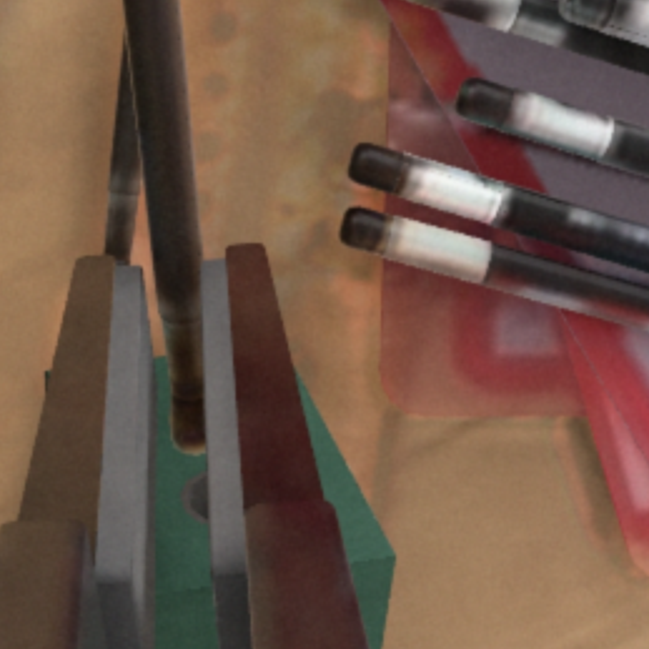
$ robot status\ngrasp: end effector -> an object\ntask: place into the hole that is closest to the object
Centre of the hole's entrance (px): (223, 497)
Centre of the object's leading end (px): (196, 438)
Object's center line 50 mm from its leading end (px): (157, 54)
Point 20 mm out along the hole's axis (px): (231, 373)
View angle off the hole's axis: 49°
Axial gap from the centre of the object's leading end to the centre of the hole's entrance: 14.7 mm
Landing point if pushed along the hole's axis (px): (192, 529)
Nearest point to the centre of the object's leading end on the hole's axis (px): (229, 408)
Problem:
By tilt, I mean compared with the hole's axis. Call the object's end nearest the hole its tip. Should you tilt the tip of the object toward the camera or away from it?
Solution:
toward
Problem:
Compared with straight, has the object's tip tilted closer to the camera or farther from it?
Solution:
Farther from the camera.
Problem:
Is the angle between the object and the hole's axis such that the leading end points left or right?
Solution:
Right
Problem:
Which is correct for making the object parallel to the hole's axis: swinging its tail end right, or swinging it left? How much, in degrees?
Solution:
Right, 6°
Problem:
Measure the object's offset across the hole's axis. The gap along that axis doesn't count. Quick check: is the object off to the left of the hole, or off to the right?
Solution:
It's off to the left.
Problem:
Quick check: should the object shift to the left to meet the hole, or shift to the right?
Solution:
It should shift to the right.
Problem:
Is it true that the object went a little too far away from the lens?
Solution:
No
